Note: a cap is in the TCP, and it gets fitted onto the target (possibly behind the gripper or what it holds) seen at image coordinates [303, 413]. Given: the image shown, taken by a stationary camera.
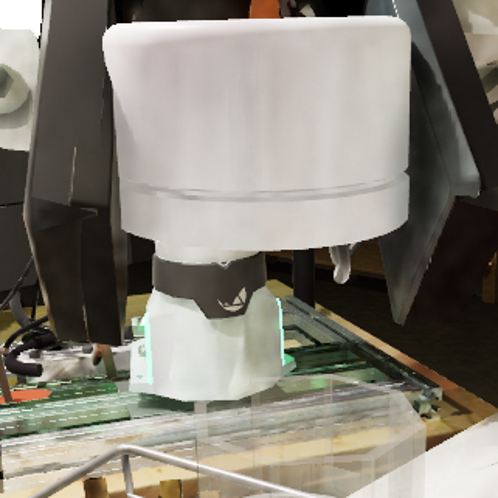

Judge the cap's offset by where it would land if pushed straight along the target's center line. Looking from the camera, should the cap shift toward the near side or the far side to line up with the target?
Near side
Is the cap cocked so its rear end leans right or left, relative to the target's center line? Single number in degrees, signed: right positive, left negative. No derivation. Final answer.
1
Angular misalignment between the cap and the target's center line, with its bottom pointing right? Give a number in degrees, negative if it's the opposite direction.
-1
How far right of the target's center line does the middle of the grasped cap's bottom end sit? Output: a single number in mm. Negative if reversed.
-4.6
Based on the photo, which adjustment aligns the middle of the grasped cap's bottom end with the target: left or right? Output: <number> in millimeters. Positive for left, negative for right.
-4.6
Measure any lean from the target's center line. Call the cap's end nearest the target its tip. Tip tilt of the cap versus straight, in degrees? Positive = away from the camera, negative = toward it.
+4°
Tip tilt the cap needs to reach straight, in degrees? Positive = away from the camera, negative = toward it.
-4°
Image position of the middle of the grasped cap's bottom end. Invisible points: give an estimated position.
(256, 212)
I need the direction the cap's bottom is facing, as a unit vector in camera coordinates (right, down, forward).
[0.03, 0.94, 0.34]
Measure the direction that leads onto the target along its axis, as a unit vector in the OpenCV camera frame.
[0.04, 0.96, 0.26]
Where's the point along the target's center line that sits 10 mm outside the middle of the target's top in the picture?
(301, 328)
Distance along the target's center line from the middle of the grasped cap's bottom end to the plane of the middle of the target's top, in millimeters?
22.7 mm
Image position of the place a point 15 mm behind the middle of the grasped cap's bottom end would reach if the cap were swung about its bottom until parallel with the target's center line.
(252, 66)
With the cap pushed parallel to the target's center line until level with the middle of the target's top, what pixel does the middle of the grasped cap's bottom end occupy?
(262, 409)
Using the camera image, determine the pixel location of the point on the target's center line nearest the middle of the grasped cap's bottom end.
(299, 213)
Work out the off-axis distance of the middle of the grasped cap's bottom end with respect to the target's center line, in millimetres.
4.8 mm
